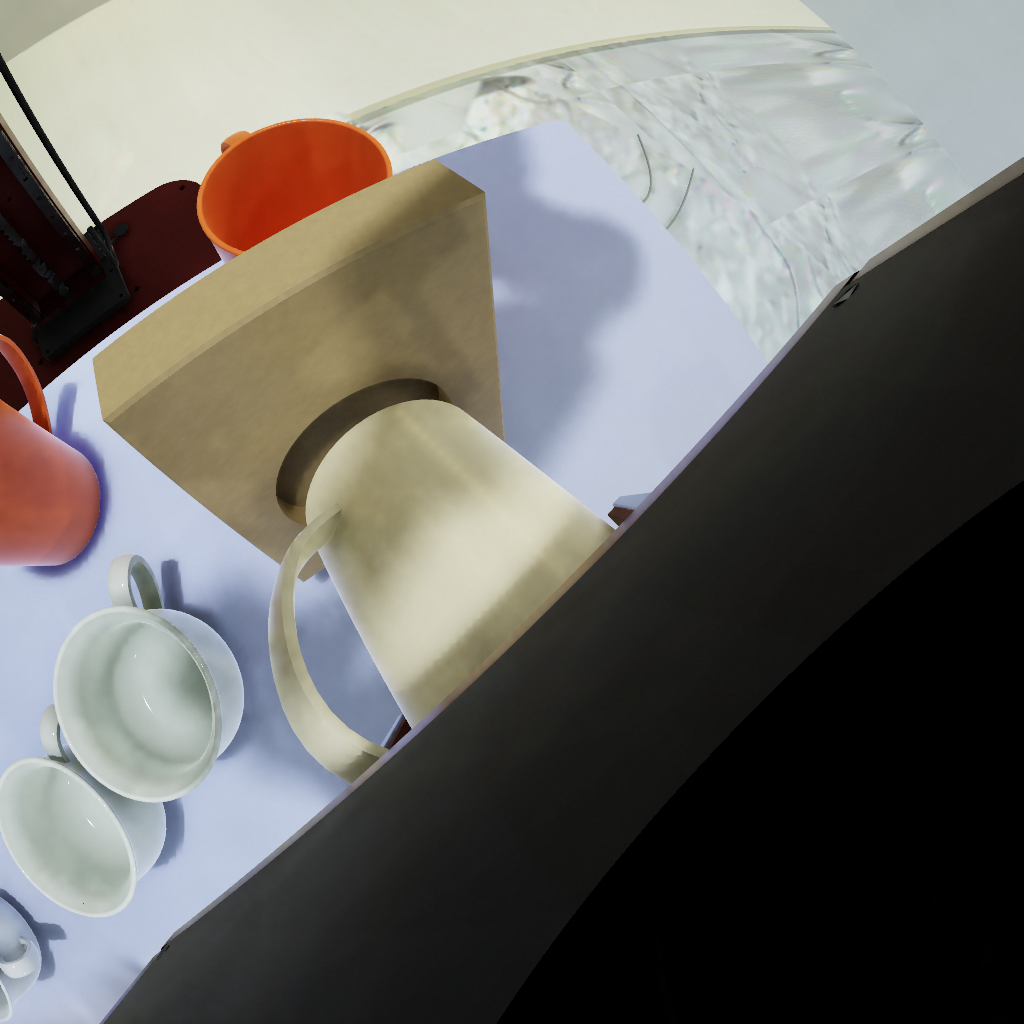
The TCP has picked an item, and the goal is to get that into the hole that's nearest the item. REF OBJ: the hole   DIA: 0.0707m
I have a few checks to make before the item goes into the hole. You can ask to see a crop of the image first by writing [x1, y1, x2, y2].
[220, 350, 650, 780]
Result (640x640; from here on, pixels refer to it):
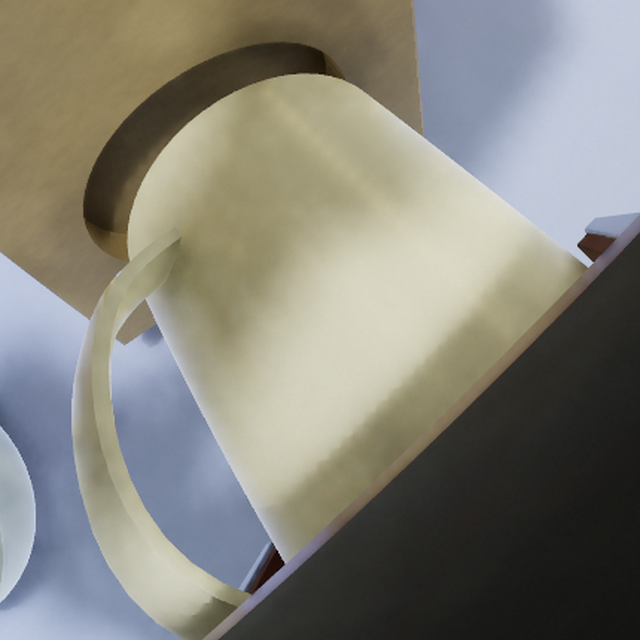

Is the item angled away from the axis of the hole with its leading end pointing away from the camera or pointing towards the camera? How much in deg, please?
13° away

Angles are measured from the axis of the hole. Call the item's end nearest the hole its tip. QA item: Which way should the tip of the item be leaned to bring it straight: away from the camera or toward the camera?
The tip should be leaned 13° toward the camera.
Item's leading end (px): (265, 204)
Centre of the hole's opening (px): (222, 162)
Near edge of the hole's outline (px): (166, 82)
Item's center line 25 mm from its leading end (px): (321, 273)
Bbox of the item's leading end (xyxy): [126, 72, 387, 315]
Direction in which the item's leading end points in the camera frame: [-0.60, -0.61, 0.52]
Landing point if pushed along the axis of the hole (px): (234, 159)
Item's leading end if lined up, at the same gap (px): (252, 207)
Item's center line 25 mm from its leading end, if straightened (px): (324, 286)
